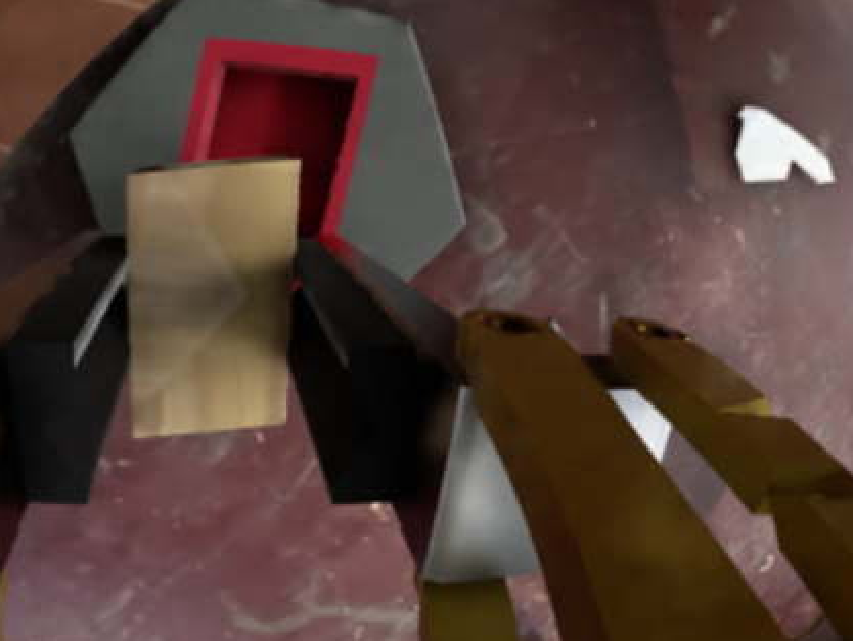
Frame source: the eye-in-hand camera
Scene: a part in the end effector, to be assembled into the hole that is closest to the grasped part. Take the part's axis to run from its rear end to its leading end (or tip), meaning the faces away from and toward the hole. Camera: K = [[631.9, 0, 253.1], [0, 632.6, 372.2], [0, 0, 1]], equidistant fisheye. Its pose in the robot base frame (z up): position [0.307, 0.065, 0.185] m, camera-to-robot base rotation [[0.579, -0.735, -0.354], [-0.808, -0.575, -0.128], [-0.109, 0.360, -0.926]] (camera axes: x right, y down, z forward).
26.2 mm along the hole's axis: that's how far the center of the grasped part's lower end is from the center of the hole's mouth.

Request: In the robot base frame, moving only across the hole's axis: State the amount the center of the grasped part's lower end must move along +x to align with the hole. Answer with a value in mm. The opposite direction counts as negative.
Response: 22.6
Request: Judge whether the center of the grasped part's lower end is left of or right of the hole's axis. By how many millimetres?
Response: 9.5 mm left
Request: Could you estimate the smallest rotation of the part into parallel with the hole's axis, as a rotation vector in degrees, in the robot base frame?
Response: [-8, -6, 0]
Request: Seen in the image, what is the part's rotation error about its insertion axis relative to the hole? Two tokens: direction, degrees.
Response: anticlockwise 10
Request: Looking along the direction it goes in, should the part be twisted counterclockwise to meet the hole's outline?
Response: No.
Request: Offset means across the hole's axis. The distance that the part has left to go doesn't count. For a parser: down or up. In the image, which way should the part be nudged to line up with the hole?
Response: up
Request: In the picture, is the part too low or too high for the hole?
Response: It's too low in the picture.
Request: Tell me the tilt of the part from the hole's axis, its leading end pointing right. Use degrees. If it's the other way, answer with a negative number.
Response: -10
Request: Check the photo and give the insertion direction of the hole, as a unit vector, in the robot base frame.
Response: [0.00, 0.00, -1.00]
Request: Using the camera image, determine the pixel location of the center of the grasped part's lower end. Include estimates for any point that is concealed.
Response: (209,272)
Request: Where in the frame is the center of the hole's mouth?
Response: (263,171)
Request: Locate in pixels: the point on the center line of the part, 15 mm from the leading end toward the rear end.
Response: (209,288)
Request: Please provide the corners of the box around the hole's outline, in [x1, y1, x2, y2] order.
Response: [174, 61, 359, 280]
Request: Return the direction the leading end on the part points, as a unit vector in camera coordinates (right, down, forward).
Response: [-0.07, -0.36, 0.93]
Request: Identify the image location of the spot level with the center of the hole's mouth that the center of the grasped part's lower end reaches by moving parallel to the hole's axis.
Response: (227,251)
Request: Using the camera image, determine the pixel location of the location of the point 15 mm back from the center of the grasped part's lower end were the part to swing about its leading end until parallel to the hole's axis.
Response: (196,288)
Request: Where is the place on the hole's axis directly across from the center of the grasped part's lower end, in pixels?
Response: (251,178)
